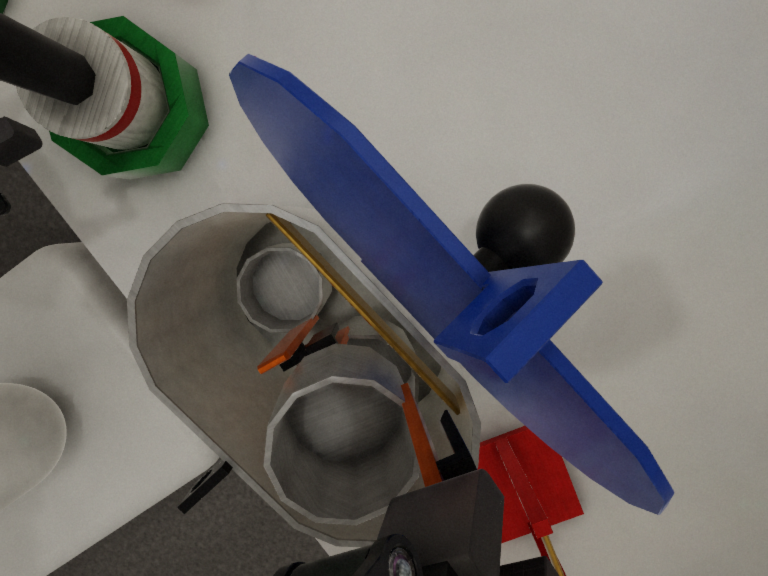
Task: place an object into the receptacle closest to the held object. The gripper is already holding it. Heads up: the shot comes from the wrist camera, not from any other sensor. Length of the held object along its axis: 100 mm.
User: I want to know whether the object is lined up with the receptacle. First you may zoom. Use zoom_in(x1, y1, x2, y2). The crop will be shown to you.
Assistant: zoom_in(80, 156, 500, 576)
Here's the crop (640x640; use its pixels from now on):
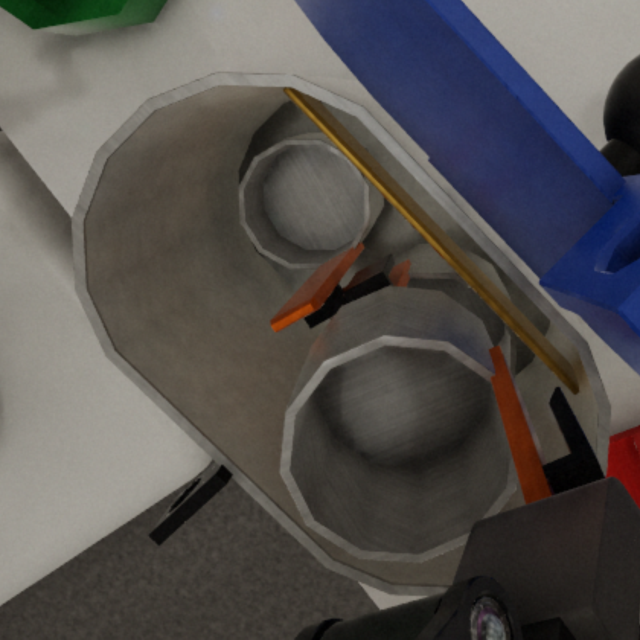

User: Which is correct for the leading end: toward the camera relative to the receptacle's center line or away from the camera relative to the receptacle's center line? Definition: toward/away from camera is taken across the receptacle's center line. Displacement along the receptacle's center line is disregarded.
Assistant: toward

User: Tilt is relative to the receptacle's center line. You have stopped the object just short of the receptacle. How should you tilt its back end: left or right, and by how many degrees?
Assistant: Left, 5°

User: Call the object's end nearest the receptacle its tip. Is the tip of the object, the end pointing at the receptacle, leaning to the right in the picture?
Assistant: No

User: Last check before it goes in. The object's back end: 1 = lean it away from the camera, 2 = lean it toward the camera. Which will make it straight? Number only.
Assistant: 1

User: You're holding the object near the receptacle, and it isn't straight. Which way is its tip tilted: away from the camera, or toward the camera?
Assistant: away

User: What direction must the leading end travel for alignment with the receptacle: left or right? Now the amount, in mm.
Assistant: right, 6 mm

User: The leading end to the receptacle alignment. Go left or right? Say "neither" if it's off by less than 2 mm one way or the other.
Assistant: right

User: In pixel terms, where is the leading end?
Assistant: (404, 379)

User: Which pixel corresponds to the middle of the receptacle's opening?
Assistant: (431, 354)

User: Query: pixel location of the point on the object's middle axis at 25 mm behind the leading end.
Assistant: (403, 426)

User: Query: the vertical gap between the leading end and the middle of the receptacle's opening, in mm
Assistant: 70 mm

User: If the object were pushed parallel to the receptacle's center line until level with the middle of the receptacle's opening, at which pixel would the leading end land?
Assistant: (425, 297)

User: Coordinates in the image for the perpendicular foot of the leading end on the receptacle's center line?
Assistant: (412, 457)
